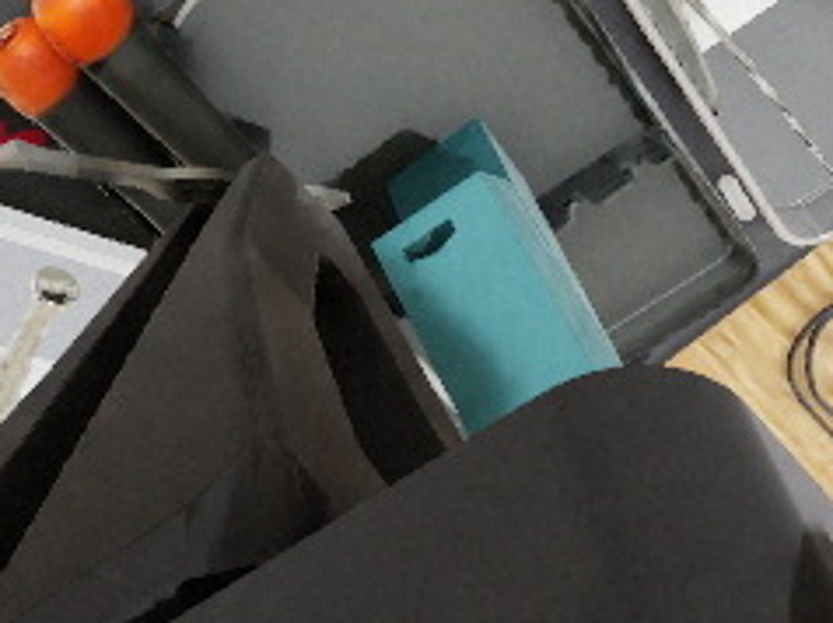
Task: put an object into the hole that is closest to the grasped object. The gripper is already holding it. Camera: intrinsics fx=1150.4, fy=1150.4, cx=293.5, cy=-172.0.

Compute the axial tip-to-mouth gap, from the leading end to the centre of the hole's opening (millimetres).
15.6 mm

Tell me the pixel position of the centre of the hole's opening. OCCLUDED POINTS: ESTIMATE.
[430, 243]

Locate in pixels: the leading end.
[330, 207]

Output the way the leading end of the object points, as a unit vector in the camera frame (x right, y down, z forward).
[0.46, 0.34, 0.82]

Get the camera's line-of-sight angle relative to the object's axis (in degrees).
26°

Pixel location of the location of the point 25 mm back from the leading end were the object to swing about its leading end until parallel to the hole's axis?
[233, 188]

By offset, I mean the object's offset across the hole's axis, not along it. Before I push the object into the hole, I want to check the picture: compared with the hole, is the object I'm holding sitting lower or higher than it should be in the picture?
higher

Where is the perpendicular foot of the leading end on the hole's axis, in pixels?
[385, 236]

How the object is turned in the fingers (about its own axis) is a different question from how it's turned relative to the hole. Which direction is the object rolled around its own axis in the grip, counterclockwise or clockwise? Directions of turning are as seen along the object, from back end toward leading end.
Clockwise

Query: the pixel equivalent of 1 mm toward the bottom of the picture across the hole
7.7

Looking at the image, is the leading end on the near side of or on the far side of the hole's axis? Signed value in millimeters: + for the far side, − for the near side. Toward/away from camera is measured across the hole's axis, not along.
8.2

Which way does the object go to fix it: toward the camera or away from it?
Toward the camera, 8.2 mm.

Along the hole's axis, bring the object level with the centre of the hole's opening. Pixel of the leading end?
[378, 216]

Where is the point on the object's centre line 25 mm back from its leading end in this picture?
[232, 191]

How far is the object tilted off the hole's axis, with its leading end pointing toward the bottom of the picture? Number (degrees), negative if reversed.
-1

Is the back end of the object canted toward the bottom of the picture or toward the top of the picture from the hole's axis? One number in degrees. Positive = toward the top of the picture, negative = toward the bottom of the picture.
-1
